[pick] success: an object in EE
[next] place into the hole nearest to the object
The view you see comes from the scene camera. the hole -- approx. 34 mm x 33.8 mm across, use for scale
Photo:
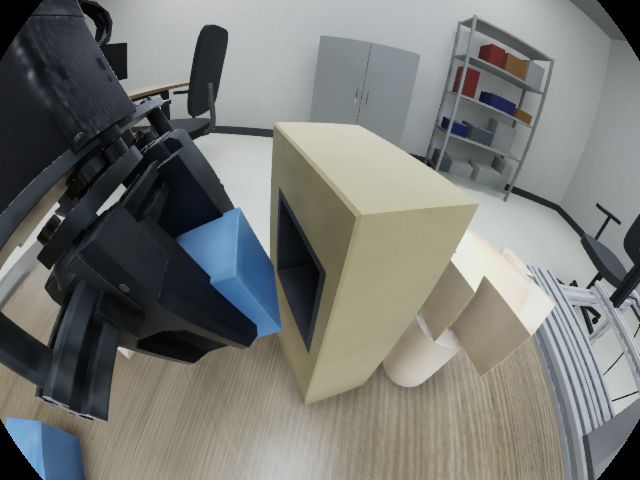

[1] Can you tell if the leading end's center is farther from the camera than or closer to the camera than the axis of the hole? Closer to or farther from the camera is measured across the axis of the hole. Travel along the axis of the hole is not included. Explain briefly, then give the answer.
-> Leading end at (259, 268), hole at (292, 272)
Gap along the axis ≈ 9.7 mm
Pushed straight in, it lands at (289, 263)
Its miss has a component of 1.8 px farther from the camera
Scale that way ≈ 0.76 px/mm
Offset = 1.8 / 0.76 = 2.4 mm
Answer: farther
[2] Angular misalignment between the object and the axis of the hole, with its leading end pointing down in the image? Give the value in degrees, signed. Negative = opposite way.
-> -9
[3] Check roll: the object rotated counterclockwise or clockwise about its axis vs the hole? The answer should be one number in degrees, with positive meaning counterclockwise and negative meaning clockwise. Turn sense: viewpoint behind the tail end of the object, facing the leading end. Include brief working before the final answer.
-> Across its leading end, its midline runs from (237, 234) to (277, 294)
Matched to the hole, that would run from (237, 235) to (277, 293)
So it's rolled about 2° counterclockwise
Answer: 2
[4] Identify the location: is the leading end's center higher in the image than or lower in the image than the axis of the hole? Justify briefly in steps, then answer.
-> Leading end at (259, 268), hole at (292, 272)
Gap along the axis ≈ 9.7 mm
Pushed straight in, it lands at (289, 263)
Its miss has a component of 9.0 px up in the image
Scale that way ≈ 3.17 px/mm
Offset = 9.0 / 3.17 = 2.8 mm
Answer: higher
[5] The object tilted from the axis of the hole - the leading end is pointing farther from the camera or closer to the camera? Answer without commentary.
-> closer
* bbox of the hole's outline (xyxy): [278, 197, 320, 344]
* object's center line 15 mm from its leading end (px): (218, 282)
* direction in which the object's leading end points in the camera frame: [0.94, -0.33, -0.02]
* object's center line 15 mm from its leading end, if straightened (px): (212, 276)
